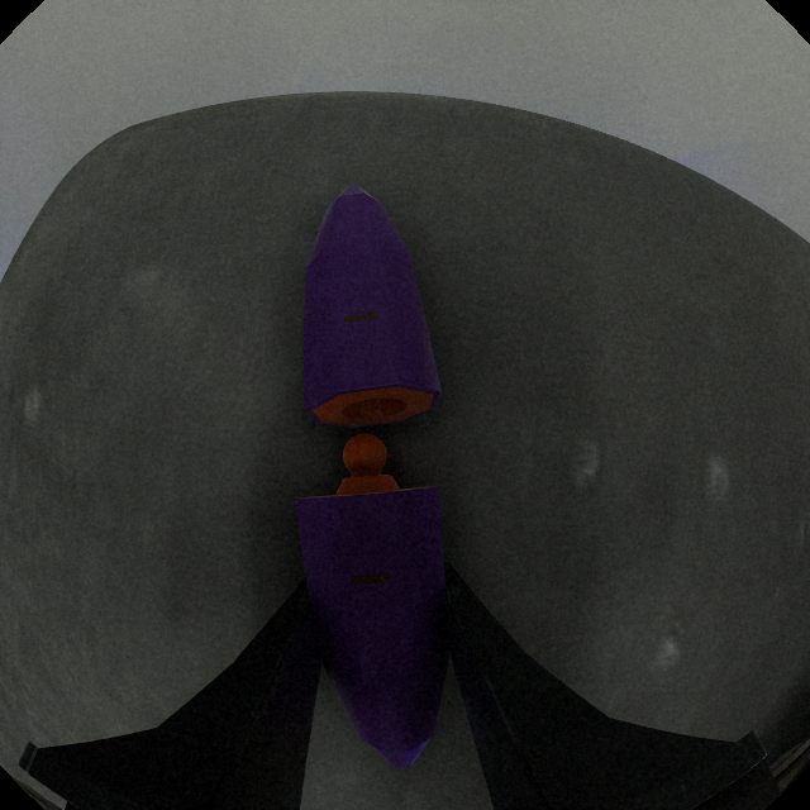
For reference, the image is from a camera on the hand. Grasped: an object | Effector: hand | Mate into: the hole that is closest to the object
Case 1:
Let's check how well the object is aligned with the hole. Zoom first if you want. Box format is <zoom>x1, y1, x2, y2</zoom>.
<zoom>240, 330, 480, 570</zoom>
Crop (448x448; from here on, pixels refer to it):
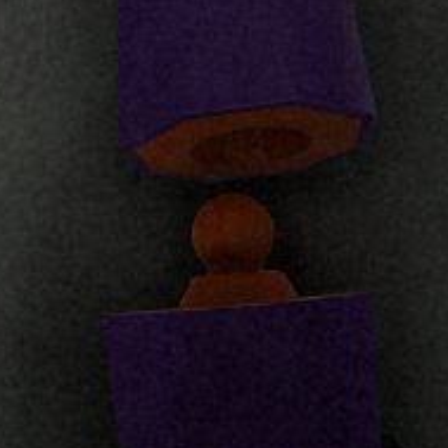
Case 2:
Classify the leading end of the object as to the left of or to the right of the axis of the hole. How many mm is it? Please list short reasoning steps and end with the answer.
Leading end at [229, 193], hole at [250, 147]
Gap along the axis ≈ 6.2 mm
Pushed straight in, it lands at [224, 149]
Its miss has a component of 26.4 px to the left
Scale that way ≈ 7.24 px/mm
Offset = 26.4 / 7.24 = 3.6 mm
Answer: left, 3.6 mm
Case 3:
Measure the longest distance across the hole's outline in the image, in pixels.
120 px
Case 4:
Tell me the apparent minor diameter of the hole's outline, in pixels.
33 px
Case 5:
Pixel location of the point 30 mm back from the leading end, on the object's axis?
[250, 414]
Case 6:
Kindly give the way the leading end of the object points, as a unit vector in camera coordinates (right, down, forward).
[-0.10, -0.97, 0.21]
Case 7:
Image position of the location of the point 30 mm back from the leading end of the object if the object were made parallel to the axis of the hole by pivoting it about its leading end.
[257, 416]
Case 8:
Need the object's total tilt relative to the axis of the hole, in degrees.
4°
